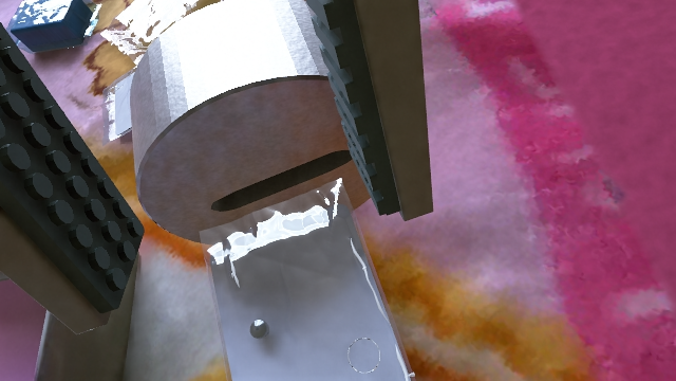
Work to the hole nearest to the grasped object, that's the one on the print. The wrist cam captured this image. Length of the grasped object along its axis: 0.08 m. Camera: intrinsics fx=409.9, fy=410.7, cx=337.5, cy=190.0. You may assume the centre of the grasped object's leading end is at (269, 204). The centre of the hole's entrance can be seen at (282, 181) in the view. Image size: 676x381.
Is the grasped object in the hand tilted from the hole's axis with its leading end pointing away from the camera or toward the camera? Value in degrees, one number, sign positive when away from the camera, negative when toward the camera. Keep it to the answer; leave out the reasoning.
-6
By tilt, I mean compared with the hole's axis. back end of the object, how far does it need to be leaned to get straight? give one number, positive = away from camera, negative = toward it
-6°
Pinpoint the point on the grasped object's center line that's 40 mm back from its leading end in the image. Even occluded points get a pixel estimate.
(314, 372)
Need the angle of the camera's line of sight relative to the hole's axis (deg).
56°
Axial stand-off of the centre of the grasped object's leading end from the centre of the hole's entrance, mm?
5.4 mm
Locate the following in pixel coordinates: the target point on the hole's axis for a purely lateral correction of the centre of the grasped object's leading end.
(288, 199)
